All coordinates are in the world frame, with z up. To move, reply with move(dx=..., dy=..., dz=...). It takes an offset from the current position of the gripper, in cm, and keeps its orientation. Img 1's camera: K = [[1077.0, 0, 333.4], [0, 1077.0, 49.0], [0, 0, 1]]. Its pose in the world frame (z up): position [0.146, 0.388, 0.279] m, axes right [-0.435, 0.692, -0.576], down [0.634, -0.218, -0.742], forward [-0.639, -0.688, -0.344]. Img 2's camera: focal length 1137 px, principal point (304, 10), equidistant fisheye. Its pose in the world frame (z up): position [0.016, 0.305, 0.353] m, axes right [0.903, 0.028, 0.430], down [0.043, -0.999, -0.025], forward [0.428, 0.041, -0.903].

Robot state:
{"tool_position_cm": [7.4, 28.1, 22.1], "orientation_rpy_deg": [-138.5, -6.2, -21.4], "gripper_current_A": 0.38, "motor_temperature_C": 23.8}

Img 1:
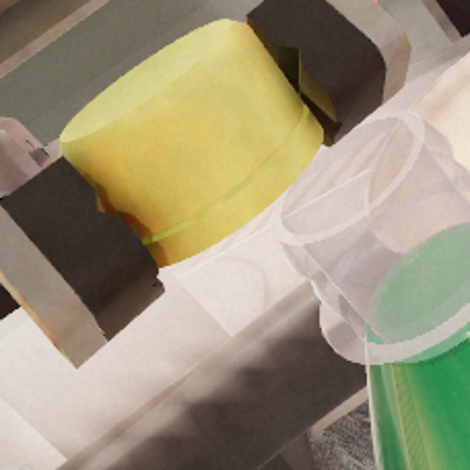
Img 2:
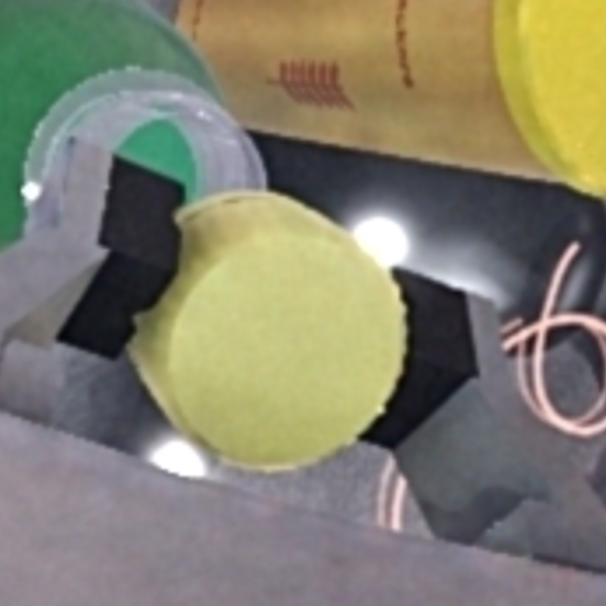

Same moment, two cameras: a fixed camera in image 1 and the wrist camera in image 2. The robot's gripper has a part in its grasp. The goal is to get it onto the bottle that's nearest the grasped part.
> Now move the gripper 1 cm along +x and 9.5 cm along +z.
move(dx=1.0, dy=0.0, dz=9.5)
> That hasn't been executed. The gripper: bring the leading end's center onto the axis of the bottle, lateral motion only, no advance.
move(dx=-0.7, dy=1.4, dz=0.0)
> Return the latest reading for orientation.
[-138.5, -6.2, -21.4]
